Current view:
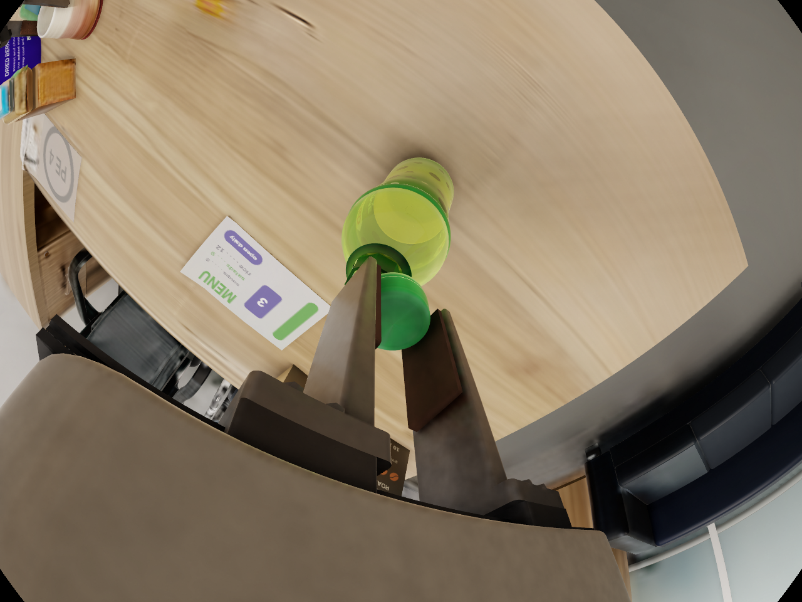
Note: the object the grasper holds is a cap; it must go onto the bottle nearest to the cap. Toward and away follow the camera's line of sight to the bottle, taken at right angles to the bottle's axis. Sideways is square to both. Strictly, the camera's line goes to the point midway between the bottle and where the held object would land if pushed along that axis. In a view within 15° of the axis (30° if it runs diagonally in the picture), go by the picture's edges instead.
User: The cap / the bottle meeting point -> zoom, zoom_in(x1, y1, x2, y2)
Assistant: zoom_in(310, 210, 480, 380)
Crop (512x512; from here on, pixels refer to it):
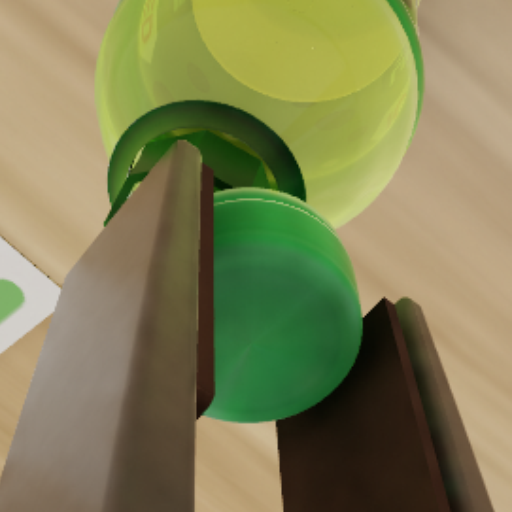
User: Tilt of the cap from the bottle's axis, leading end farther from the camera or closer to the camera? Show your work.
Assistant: Leading end at (246,279)
10 mm back along its center line: (249,319)
If it were straight, that would be at (232,319)
The difference has a component of 5.4 px closer to the camera
At about 6.07 px/mm, that's 5.4 / 6.07 = 0.9 mm
Its tail end leans asin(0.9 / 10) = 5° that way, so its leading end points farther from the camera
=> Farther
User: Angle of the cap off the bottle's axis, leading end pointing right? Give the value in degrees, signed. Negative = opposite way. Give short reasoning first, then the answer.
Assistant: Leading end at (246,279)
10 mm back along its center line: (249,319)
If it were straight, that would be at (232,319)
The difference has a component of 15.7 px right
At about 7.53 px/mm, that's 15.7 / 7.53 = 2.1 mm
Its tail end leans asin(2.1 / 10) = 12° that way, so its leading end points left
=> -12
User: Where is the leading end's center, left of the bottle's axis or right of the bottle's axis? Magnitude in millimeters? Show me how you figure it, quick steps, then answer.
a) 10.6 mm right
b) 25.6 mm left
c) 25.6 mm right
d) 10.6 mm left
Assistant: Leading end at (246,279), bottle at (183,237)
Gap along the axis ≈ 6.0 mm
Pushed straight on, it lands at (254,257)
Its miss has a component of 72.7 px right
Scale that way ≈ 6.84 px/mm
Offset = 72.7 / 6.84 = 10.6 mm
=> a
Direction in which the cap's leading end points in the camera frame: [-0.06, -0.53, 0.85]
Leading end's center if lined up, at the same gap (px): (173,258)
